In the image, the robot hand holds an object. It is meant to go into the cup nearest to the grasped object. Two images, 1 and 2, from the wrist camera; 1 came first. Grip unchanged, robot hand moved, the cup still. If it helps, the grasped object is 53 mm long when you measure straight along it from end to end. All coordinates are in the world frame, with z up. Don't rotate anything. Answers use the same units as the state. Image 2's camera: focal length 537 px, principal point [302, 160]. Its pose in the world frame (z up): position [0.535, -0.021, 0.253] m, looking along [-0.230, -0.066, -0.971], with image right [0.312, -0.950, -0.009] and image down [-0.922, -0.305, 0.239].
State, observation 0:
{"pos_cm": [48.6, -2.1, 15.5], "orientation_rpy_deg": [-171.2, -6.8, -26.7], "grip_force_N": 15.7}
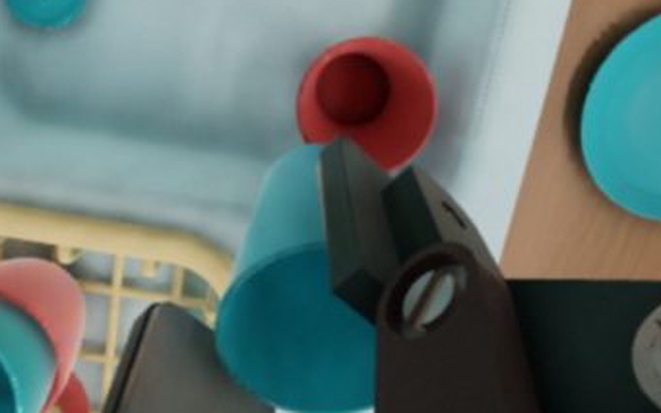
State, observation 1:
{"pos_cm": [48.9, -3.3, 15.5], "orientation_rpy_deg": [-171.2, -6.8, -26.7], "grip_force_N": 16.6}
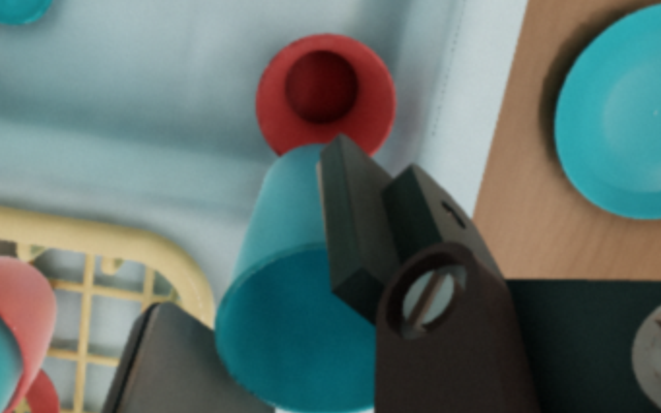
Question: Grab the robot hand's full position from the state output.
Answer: [48.9, -3.3, 15.5]
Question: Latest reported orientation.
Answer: [-171.2, -6.8, -26.7]
